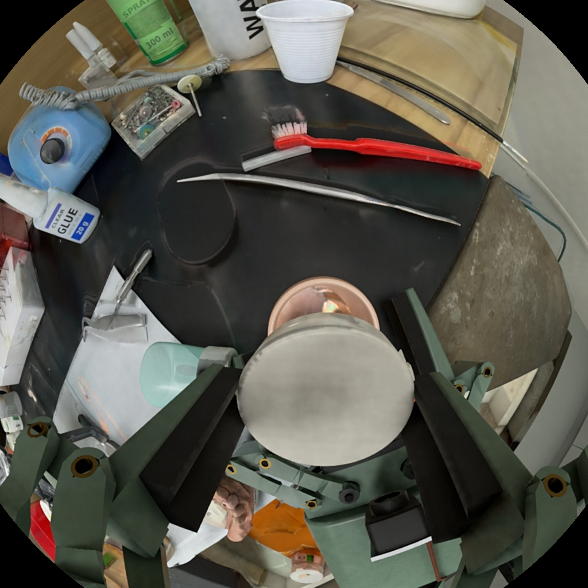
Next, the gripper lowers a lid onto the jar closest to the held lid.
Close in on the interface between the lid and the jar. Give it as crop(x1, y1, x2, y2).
crop(150, 160, 460, 470)
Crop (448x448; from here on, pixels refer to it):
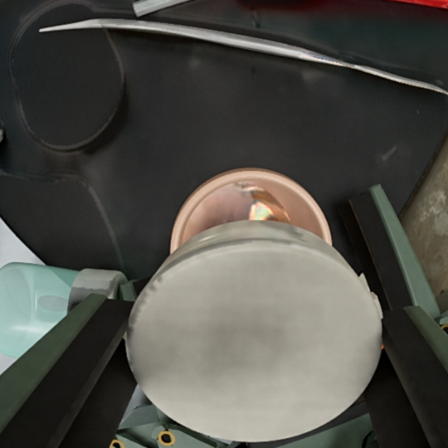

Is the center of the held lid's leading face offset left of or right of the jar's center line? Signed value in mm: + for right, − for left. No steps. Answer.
0.6

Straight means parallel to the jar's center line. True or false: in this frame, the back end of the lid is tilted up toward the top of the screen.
False

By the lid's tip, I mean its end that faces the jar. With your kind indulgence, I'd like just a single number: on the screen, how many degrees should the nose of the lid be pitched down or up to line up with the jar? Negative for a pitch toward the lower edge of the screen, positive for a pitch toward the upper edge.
-19°

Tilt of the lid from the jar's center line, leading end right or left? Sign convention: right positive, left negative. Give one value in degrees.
1

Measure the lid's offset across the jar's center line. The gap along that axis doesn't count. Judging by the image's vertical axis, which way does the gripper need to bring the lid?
Up

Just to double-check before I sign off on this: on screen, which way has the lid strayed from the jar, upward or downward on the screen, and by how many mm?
Downward, 17.4 mm

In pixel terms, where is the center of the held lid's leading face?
(254, 322)

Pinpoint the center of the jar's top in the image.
(251, 252)

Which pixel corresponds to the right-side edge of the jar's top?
(333, 250)

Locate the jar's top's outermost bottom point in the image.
(250, 333)

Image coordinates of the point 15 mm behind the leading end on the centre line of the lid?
(254, 357)

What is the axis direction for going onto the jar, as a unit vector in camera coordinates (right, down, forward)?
[0.10, 0.10, 0.99]

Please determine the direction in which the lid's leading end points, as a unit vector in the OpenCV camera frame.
[0.11, -0.22, 0.97]

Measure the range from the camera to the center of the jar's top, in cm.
10.8 cm

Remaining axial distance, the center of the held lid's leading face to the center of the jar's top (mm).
Can't tell exactly when looking along the axis: probably 7 to 19 mm. A look from the side would settle it.

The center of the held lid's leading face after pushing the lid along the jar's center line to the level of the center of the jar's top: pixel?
(253, 309)

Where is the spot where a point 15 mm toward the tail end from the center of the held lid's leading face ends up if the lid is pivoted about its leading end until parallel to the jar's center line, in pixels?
(255, 338)
